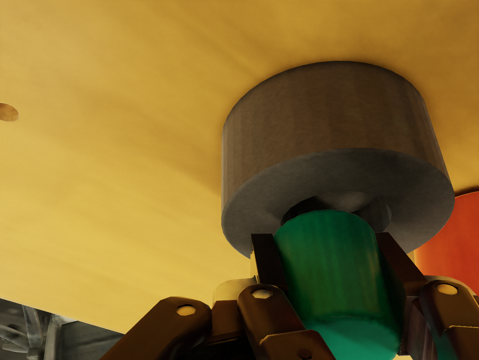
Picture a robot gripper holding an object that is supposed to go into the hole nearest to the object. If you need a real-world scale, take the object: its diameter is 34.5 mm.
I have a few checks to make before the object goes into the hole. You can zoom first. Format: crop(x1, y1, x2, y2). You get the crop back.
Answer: crop(189, 70, 479, 360)
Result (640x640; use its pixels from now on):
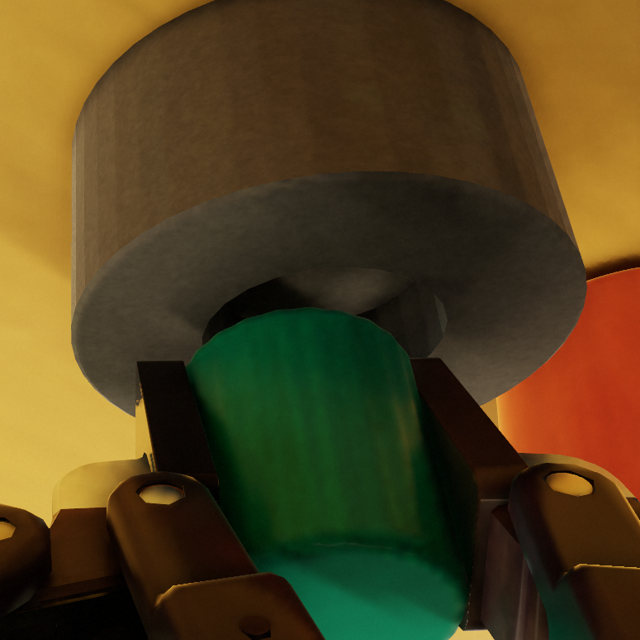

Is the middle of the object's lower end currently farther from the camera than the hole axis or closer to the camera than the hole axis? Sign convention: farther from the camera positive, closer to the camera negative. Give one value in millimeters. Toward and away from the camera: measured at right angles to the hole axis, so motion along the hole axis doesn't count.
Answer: -3.4

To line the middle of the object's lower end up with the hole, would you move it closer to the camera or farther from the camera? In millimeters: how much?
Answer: 3.4 mm farther

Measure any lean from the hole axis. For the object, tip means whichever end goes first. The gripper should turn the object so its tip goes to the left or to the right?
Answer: So the tip goes to the right.

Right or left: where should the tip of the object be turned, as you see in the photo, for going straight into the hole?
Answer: right

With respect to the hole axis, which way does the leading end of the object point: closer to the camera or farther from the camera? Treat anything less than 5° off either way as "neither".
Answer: farther

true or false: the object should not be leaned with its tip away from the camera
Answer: true

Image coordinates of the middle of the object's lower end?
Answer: (292, 386)

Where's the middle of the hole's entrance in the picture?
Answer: (323, 337)

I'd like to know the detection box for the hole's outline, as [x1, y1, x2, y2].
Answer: [201, 266, 447, 396]

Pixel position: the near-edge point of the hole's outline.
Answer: (315, 269)

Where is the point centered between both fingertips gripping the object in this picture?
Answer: (283, 418)

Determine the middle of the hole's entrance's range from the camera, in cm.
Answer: 17.8 cm

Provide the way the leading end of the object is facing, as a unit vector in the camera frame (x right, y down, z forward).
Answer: [-0.01, -0.65, 0.76]

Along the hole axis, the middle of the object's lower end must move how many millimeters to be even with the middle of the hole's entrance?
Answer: 9.7 mm

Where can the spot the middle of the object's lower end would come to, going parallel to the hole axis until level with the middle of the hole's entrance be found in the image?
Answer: (285, 330)
